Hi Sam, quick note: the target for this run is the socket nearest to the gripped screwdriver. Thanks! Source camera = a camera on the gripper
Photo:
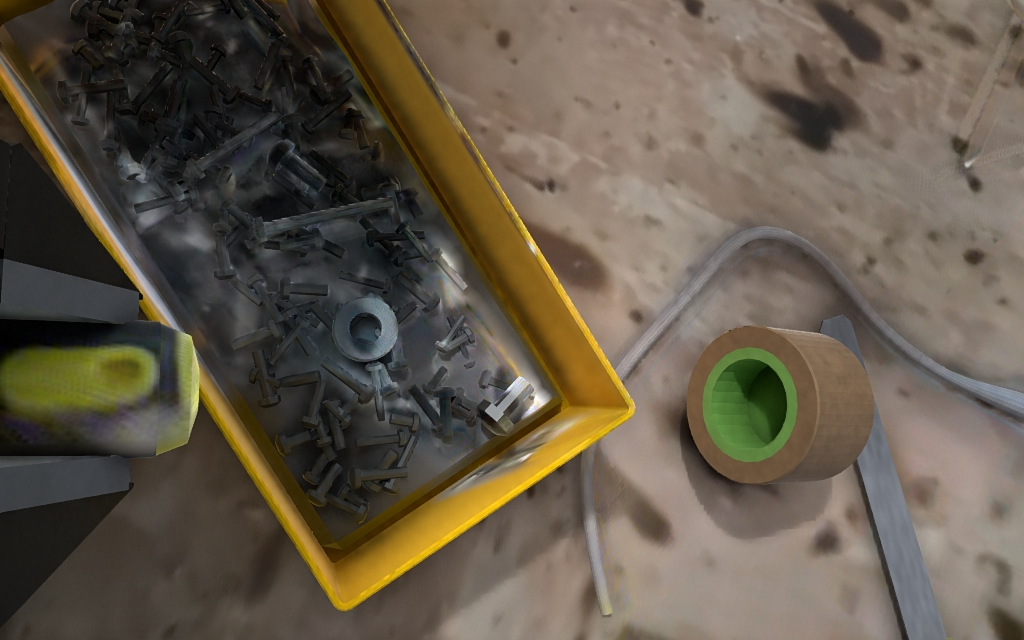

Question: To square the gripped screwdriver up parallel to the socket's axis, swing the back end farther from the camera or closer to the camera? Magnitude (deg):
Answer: 18 degrees closer
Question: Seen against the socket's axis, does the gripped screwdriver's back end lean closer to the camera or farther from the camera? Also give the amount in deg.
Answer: 18 degrees farther
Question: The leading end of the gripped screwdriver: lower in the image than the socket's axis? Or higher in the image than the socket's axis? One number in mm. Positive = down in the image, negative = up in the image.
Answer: 0.2
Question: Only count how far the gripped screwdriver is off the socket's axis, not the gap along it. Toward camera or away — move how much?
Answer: 3.3 mm toward the camera.
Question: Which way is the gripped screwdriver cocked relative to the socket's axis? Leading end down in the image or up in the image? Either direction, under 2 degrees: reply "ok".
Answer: ok
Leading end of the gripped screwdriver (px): (198, 389)
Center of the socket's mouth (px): (747, 404)
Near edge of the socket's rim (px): (787, 405)
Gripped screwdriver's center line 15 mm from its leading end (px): (105, 388)
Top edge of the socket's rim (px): (747, 358)
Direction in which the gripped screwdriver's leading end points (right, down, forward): [0.93, 0.04, 0.37]
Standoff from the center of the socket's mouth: 156.1 mm
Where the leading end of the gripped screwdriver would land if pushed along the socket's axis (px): (737, 404)
